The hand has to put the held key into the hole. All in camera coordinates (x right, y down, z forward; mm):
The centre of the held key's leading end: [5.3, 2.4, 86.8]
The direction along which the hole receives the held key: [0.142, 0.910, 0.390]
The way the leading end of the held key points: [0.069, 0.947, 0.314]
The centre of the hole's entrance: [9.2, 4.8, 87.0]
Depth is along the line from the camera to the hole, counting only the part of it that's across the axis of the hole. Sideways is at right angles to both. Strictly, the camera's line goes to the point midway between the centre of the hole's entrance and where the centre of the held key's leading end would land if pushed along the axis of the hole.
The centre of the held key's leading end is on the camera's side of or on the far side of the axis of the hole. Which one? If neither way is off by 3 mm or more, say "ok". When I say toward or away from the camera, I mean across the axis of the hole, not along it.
ok
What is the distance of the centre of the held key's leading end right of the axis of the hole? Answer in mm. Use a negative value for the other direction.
-4
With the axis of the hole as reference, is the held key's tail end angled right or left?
right
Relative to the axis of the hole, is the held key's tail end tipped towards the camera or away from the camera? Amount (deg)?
5 degrees away
